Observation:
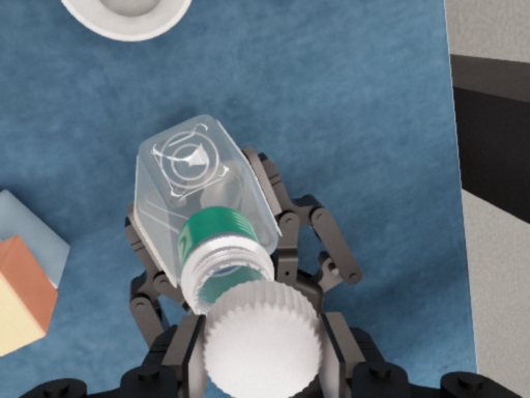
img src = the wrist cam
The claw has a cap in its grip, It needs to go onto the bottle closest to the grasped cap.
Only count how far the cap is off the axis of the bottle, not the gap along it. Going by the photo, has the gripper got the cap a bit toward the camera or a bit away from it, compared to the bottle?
A bit toward the camera, 2.2 mm.

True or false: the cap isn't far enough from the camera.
True

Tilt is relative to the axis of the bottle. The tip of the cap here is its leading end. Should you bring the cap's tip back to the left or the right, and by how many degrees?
The left, 12°

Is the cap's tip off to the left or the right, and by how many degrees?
The right, 12°

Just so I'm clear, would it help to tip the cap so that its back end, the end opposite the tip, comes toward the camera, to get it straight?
No

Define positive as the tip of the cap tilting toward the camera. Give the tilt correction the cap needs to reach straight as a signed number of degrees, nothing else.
4

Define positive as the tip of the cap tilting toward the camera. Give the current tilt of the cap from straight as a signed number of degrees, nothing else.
-4

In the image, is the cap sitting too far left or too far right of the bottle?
Right

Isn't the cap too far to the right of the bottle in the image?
Yes

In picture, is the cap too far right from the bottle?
Yes
